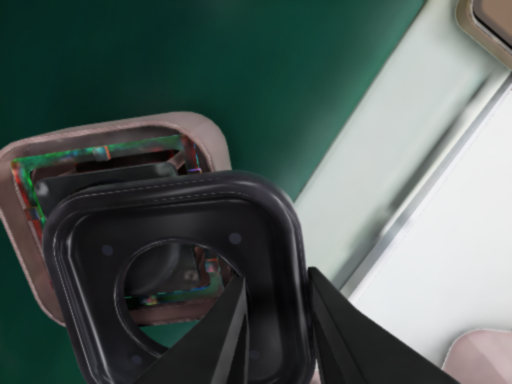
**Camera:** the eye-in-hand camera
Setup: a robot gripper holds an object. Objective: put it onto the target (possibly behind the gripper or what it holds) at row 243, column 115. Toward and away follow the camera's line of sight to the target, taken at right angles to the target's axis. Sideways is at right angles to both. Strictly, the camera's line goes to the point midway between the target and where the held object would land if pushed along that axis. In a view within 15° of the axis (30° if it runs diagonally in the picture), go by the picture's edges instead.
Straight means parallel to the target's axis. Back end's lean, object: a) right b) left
b
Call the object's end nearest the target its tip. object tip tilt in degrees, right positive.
6
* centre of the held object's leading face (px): (186, 296)
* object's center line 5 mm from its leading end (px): (182, 304)
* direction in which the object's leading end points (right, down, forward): [0.09, -0.24, 0.97]
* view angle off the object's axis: 37 degrees
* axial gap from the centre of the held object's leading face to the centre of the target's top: 6.4 mm
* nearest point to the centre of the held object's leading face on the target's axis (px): (107, 252)
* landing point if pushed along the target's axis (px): (190, 285)
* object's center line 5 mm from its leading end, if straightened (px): (183, 305)
